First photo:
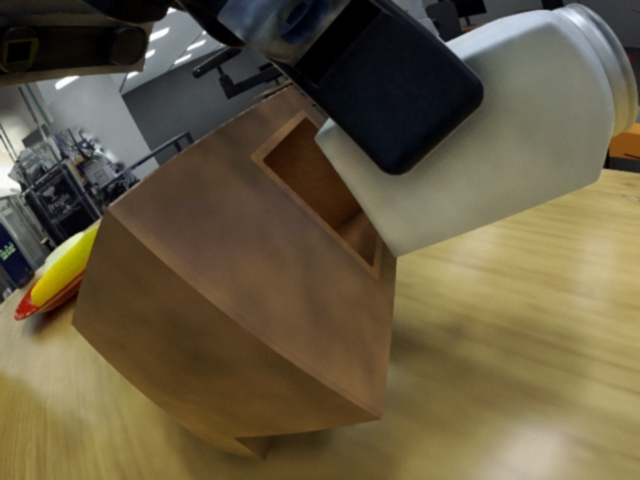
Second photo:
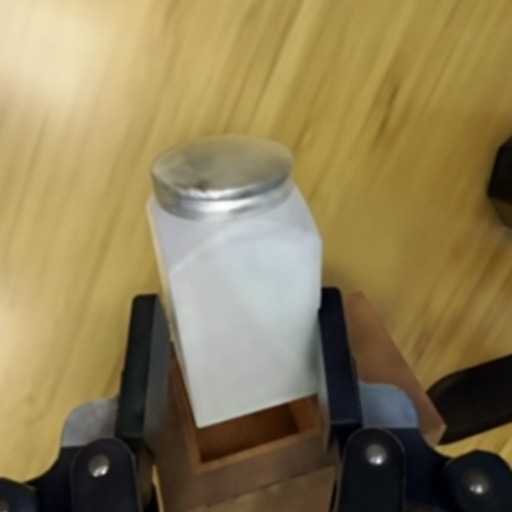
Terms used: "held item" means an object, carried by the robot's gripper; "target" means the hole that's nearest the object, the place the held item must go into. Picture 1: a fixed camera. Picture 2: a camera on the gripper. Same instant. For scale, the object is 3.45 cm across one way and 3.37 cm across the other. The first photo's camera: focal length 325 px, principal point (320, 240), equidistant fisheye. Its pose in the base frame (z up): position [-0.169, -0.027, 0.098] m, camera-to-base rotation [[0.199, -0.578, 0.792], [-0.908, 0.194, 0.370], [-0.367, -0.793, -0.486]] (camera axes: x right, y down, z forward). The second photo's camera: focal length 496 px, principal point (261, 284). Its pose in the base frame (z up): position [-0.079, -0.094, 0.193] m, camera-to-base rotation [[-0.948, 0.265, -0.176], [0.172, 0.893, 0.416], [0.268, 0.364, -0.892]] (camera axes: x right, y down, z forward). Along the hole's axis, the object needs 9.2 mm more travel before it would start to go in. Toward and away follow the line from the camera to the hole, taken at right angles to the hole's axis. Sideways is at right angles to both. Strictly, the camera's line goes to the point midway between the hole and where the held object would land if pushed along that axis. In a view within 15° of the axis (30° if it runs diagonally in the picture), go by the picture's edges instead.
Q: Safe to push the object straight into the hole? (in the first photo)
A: No. Tilt the object's back end 11° up in the image, pivoting on its leading end. Move the object 3 mm up in the image. Then slide it straight in.
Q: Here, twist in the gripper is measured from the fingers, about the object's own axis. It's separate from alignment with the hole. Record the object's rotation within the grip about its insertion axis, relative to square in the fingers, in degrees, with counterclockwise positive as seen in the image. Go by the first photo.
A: +17°
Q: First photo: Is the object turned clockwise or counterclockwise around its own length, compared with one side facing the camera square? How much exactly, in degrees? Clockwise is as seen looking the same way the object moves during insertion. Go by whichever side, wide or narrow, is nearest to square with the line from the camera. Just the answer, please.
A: counterclockwise, 20°
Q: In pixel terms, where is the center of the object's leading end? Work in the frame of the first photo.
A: (367, 169)
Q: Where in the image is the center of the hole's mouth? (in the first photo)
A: (335, 181)
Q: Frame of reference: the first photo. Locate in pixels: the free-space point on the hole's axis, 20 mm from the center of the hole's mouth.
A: (393, 135)
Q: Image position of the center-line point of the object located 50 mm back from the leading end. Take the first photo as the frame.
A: (549, 86)
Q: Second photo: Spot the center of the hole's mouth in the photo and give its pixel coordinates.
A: (244, 392)
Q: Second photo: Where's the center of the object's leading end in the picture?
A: (242, 368)
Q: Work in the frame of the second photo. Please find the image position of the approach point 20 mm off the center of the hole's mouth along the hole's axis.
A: (240, 355)
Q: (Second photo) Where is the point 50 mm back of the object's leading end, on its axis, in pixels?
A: (227, 220)
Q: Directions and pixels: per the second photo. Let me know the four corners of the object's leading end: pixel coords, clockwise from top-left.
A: (174, 346), (277, 320), (318, 393), (197, 429)
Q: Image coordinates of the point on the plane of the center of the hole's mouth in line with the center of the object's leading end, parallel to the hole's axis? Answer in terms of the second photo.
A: (244, 385)
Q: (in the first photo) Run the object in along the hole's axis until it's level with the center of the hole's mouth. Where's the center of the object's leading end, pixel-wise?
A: (341, 189)
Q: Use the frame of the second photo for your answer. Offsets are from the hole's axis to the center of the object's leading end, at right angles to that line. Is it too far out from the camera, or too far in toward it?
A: Too far out from the camera, 3 mm.
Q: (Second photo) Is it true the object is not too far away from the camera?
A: No
